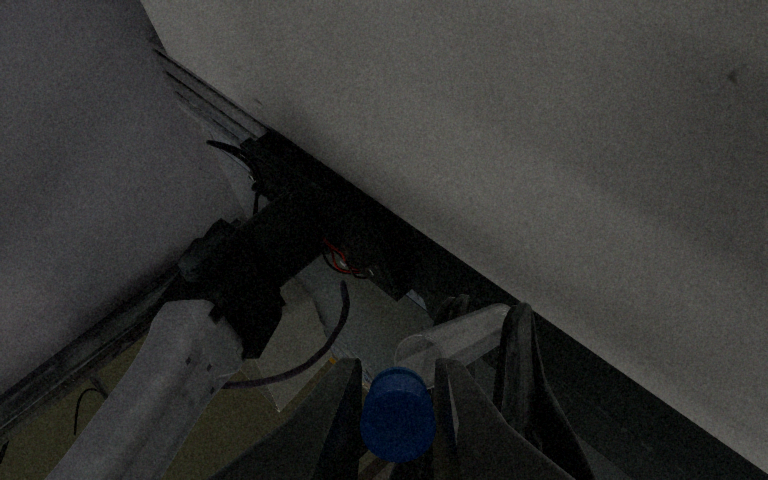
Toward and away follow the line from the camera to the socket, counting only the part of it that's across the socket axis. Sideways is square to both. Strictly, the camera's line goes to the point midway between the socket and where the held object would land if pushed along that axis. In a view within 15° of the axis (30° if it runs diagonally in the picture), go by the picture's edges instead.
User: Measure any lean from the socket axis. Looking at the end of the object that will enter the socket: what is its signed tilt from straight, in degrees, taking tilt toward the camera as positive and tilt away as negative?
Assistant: -15°

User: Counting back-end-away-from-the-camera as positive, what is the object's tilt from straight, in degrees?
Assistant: -15 degrees

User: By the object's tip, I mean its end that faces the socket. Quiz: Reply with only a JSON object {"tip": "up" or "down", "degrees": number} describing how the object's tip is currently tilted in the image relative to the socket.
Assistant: {"tip": "up", "degrees": 18}

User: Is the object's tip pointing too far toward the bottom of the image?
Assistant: No

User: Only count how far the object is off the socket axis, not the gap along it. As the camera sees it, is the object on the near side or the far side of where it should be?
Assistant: the near side

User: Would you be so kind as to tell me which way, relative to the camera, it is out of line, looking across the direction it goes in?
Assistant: Toward the camera

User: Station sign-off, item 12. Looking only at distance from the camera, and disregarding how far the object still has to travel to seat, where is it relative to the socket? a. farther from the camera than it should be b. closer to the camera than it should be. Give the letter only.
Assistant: b

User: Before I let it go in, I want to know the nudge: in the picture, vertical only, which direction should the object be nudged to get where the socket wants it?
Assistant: Up

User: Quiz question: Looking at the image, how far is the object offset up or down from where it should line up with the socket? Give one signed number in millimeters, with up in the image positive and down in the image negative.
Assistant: -3.1 mm

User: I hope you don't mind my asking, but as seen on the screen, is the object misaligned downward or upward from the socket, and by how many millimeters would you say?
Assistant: Downward, 3.1 mm
